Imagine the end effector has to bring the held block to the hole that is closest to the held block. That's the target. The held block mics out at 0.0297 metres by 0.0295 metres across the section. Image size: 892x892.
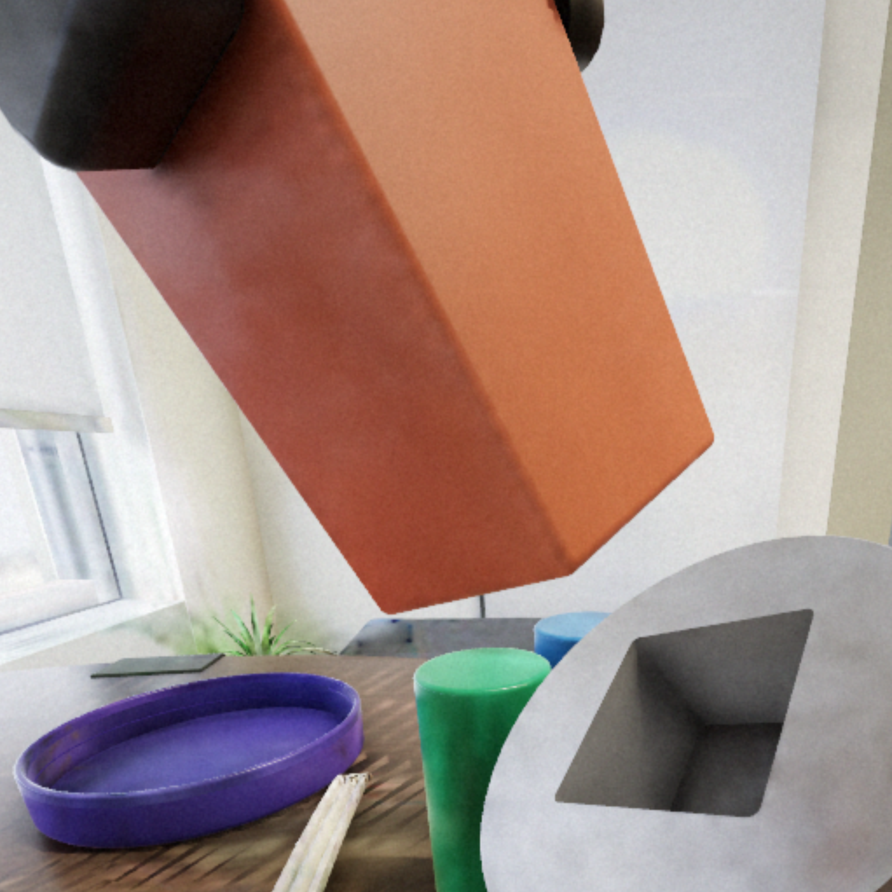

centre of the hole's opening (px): [680, 706]
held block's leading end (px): [550, 531]
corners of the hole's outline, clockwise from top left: [633, 638], [816, 607], [757, 818], [551, 801]
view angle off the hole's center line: 52°
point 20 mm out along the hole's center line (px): [600, 604]
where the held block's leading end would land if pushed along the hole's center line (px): [691, 712]
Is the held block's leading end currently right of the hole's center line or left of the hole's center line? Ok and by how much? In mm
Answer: 1 mm right
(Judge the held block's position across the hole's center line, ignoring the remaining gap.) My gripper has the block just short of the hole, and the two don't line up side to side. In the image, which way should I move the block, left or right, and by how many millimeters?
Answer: Left, 1 mm
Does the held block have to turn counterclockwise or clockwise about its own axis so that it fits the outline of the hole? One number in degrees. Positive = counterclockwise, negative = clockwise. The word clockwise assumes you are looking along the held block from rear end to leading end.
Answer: +1
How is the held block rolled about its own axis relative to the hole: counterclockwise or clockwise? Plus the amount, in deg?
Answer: 1° clockwise
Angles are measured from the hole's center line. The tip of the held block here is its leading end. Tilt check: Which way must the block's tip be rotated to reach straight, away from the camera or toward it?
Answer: The tip must be rotated 6° away from the camera.
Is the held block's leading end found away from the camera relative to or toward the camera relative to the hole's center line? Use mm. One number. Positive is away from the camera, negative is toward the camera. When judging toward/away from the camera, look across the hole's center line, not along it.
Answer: -2
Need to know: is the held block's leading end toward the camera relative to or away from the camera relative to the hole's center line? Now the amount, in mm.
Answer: 2 mm toward
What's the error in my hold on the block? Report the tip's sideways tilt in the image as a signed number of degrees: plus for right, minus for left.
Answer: -10°
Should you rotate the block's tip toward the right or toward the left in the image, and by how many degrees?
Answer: Toward the right, 10°
